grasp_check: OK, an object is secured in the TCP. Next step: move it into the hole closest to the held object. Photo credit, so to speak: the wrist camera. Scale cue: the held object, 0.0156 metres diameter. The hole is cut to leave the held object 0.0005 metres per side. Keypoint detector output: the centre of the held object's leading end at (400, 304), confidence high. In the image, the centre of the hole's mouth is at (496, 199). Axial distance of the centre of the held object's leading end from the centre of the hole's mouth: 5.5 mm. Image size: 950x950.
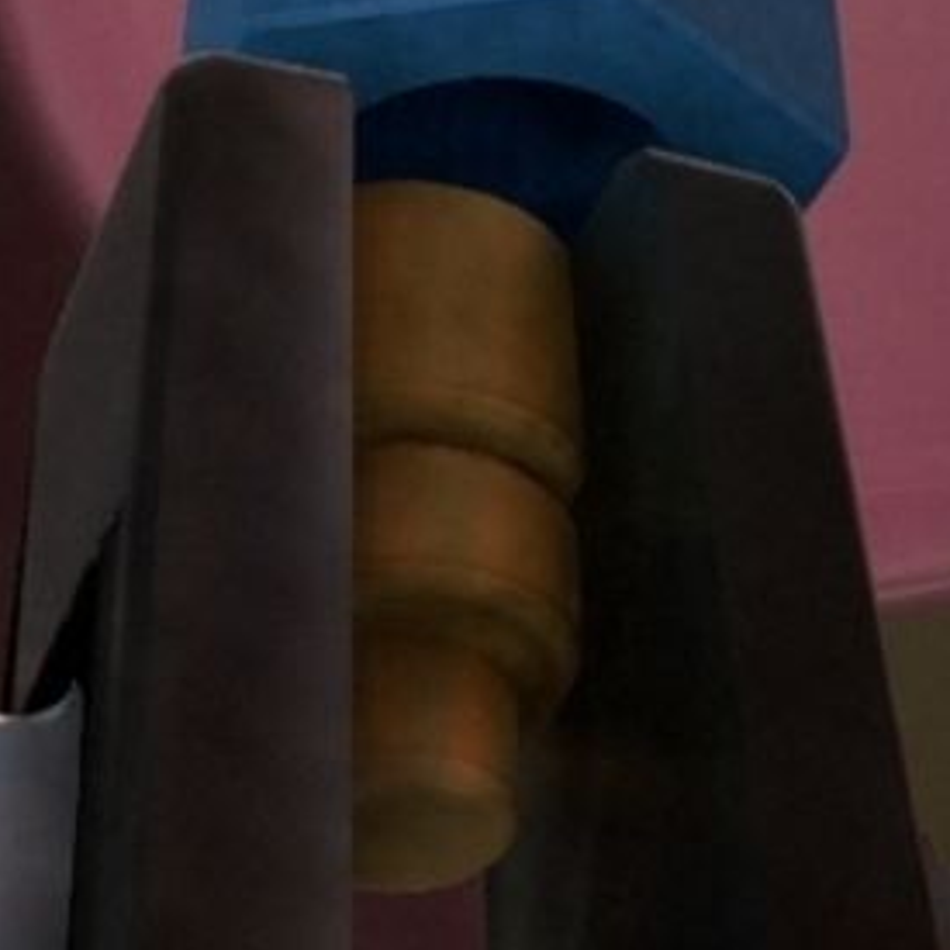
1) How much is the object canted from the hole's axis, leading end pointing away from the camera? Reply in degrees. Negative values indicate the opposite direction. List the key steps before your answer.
Leading end at (400, 304)
20 mm back along its center line: (398, 732)
If it were straight, that would be at (382, 768)
The difference has a component of 31.6 px toward the camera
At about 11.54 px/mm, that's 31.6 / 11.54 = 2.7 mm
Its back end leans asin(2.7 / 20) = 8° that way, so its leading end points away from the camera
Answer: 8

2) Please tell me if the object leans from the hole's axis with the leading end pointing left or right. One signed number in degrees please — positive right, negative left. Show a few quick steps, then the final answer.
Leading end at (400, 304)
20 mm back along its center line: (398, 732)
If it were straight, that would be at (382, 768)
The difference has a component of 16.0 px right
At about 28.0 px/mm, that's 16.0 / 28.0 = 0.6 mm
Its back end leans asin(0.6 / 20) = 2° that way, so its leading end points left
Answer: -2

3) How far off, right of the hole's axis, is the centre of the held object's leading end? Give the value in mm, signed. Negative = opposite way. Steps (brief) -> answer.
Leading end at (400, 304), hole at (496, 199)
Gap along the axis ≈ 5.5 mm
Pushed straight in, it lands at (405, 196)
Its miss has a component of 91.3 px left
Scale that way ≈ 23.42 px/mm
Offset = 91.3 / 23.42 = 3.9 mm
Answer: -3.9

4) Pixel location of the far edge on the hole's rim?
(491, 307)

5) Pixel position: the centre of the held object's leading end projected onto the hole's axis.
(495, 307)
